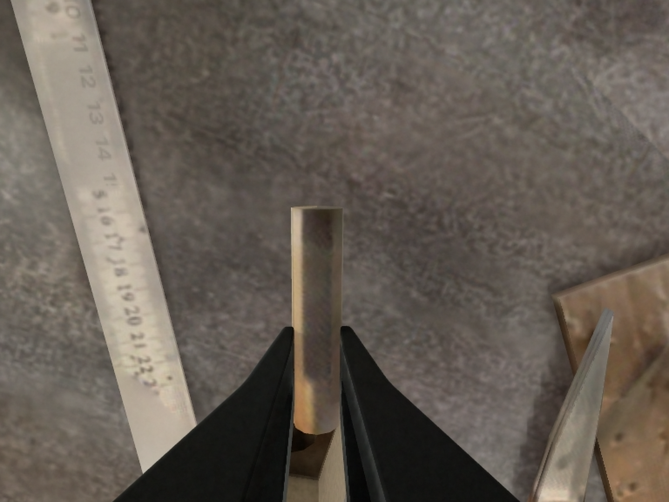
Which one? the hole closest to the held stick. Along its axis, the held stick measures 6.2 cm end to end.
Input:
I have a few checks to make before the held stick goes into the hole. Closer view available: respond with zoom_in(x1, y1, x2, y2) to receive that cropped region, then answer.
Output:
zoom_in(160, 210, 440, 490)
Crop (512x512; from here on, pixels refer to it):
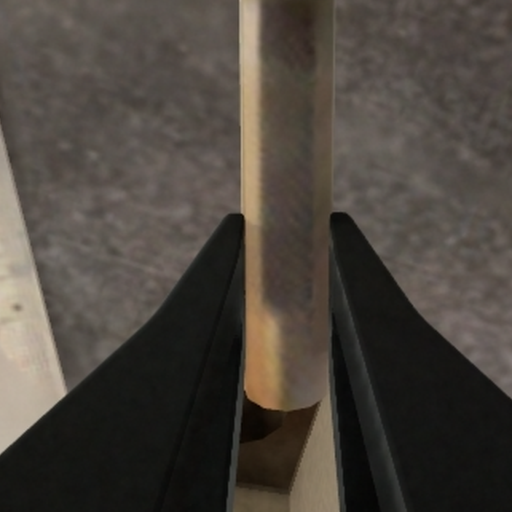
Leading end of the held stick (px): (287, 384)
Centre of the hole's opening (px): (236, 411)
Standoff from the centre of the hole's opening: 5.0 mm
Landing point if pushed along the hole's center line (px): (287, 412)
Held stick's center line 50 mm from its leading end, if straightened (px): (284, 77)

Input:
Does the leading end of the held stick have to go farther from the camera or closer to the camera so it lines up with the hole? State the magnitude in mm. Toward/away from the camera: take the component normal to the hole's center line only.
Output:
Farther, 1.1 mm

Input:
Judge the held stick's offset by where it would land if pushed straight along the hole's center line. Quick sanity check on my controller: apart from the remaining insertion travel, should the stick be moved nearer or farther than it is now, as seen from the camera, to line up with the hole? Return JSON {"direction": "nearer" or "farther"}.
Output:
{"direction": "farther"}
